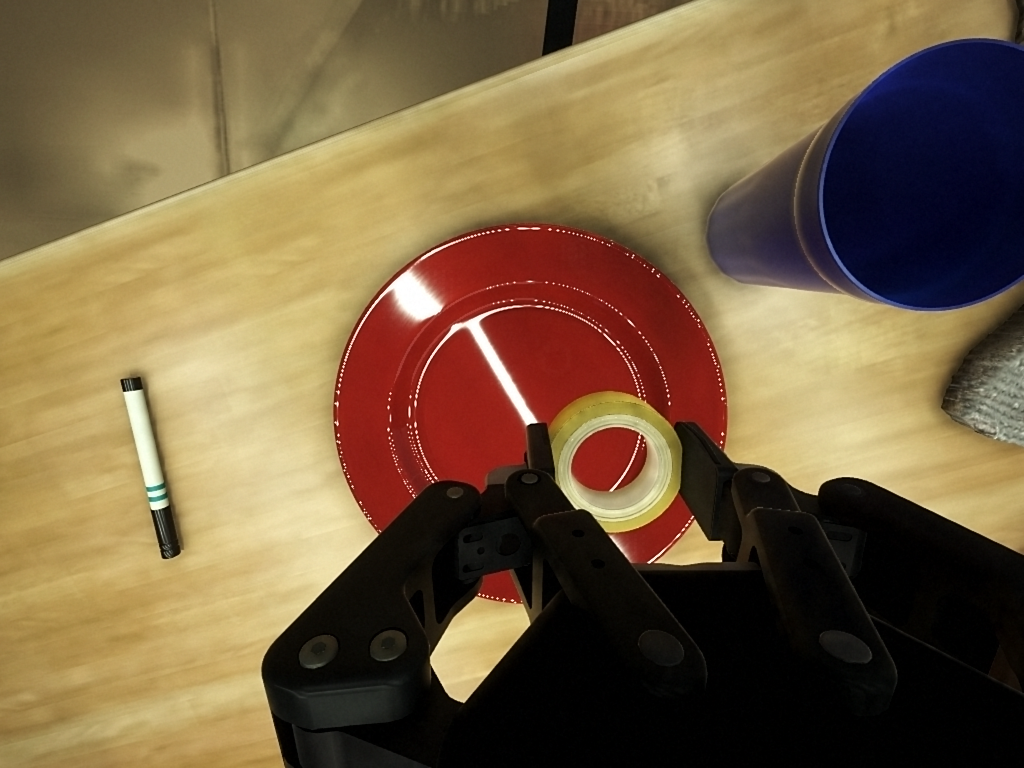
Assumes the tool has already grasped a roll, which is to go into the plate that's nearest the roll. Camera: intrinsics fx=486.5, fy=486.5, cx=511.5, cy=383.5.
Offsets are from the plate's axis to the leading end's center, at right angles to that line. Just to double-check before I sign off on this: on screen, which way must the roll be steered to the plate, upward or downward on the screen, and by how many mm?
Downward, 34 mm
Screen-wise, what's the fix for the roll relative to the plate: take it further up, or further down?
Take it further down on the screen.
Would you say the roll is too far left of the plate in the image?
No
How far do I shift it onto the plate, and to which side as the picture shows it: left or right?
31 mm to the left
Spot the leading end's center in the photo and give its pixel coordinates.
[606, 453]
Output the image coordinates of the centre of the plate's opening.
[526, 426]
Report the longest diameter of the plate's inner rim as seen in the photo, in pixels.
299
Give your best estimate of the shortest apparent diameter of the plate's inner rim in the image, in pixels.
289
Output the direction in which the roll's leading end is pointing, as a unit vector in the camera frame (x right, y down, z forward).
[0.00, -0.21, 0.98]
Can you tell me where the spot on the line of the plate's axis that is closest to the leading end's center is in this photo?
[518, 540]
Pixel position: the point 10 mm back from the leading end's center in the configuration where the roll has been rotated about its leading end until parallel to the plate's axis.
[610, 463]
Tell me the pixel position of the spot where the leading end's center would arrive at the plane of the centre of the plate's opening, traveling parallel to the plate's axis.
[573, 376]
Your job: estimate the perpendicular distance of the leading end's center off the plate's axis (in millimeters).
46
